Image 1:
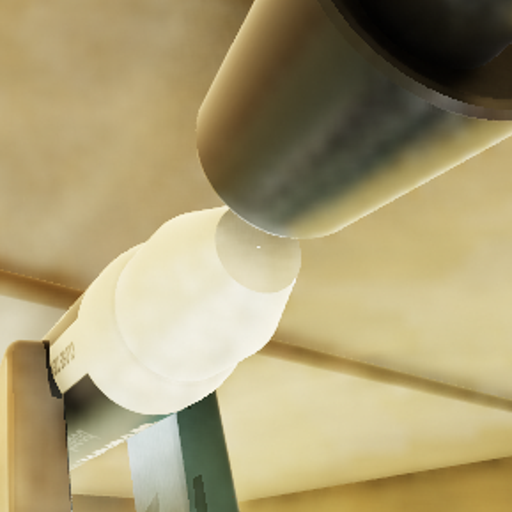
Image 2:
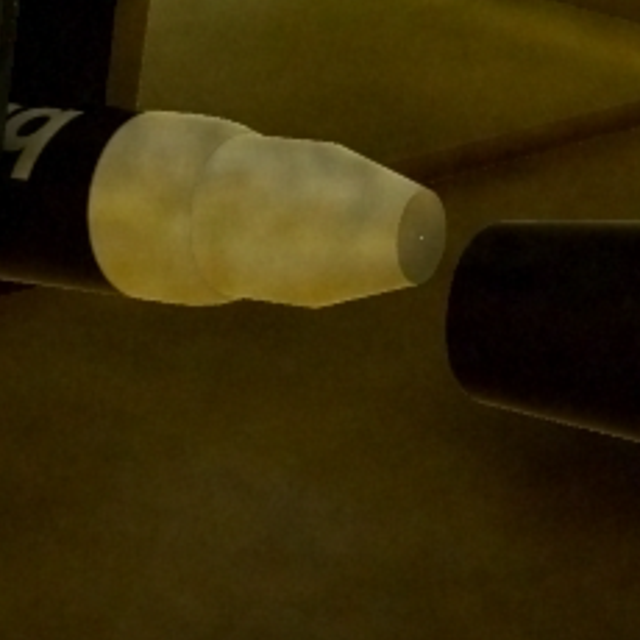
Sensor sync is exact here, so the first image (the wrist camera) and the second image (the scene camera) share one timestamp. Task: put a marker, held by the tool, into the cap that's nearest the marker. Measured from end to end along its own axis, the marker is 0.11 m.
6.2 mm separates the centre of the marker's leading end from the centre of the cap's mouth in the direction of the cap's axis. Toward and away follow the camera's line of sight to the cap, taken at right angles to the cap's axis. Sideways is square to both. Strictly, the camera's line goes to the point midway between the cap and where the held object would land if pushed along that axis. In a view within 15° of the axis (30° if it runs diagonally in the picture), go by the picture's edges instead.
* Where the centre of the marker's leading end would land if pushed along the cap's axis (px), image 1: (290, 219)
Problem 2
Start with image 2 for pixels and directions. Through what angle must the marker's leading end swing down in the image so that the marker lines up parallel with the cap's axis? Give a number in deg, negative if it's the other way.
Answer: -0.6
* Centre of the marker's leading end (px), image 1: (258, 246)
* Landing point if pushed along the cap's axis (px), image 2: (487, 243)
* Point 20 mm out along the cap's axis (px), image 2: (290, 286)
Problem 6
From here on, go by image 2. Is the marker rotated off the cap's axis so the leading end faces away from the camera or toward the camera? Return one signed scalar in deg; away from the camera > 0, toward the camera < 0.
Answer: -1.6
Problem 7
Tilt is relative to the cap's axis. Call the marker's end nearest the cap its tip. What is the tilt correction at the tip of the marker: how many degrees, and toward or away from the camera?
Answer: 1.6° away from the camera
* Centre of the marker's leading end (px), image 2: (421, 236)
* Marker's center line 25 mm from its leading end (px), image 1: (160, 325)
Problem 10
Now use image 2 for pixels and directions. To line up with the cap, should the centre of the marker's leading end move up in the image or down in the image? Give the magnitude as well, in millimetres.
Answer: 5.5 mm down
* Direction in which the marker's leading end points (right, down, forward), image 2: [0.89, 0.10, -0.43]
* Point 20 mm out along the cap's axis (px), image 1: (198, 238)
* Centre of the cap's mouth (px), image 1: (281, 152)
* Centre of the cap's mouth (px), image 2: (491, 311)
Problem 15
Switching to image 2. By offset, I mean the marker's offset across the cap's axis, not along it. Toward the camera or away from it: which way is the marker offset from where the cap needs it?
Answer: Toward
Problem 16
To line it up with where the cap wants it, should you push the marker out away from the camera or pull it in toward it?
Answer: Push out
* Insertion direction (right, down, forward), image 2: [0.91, 0.09, -0.41]
